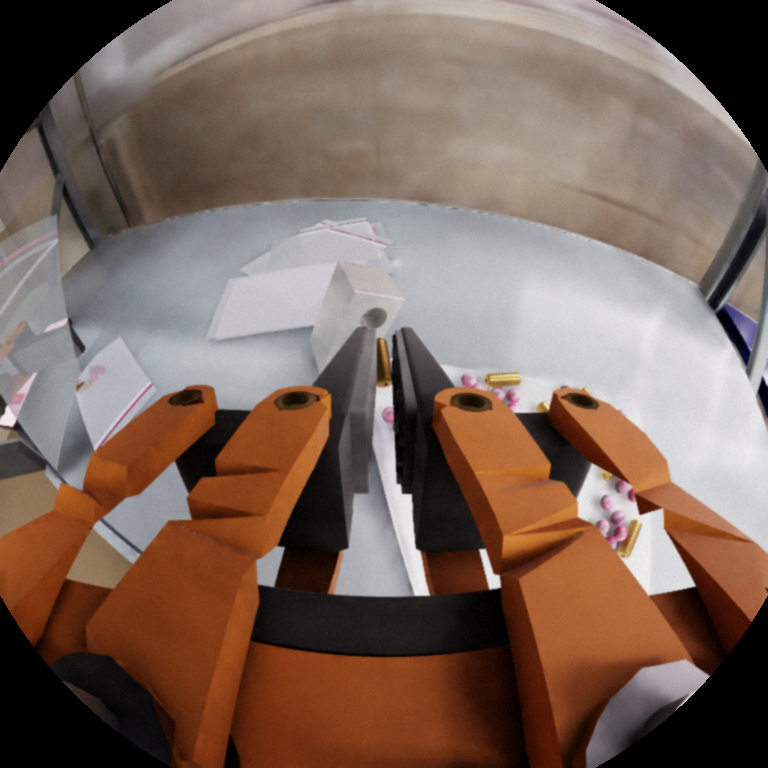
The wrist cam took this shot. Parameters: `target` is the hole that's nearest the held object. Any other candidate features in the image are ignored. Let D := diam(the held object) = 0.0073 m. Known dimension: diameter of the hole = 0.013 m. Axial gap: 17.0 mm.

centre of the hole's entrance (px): (373, 319)
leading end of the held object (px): (377, 342)
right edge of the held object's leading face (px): (386, 339)
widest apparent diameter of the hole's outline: 29 px
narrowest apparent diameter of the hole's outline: 20 px
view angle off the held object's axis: 57°
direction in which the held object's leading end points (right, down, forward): [-0.15, -0.89, 0.43]
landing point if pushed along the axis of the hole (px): (364, 316)
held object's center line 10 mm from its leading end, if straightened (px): (386, 359)
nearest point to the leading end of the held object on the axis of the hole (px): (387, 344)
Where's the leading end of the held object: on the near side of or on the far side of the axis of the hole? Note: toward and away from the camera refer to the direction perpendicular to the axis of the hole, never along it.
near side
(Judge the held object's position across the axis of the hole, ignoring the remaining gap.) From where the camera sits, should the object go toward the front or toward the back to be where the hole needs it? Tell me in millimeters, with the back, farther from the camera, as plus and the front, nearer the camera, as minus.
+4.4 mm
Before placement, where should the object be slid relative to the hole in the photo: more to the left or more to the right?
It should be slid more to the right.
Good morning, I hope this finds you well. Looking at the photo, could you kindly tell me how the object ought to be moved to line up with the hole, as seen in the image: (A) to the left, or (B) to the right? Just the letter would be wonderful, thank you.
B
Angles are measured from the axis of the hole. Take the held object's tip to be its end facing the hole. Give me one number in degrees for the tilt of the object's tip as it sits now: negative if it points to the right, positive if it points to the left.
-14°
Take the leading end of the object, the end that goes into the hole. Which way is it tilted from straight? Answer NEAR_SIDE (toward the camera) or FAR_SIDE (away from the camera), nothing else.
NEAR_SIDE
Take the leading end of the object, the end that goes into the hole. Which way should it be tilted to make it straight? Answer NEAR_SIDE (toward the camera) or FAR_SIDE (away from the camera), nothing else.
FAR_SIDE
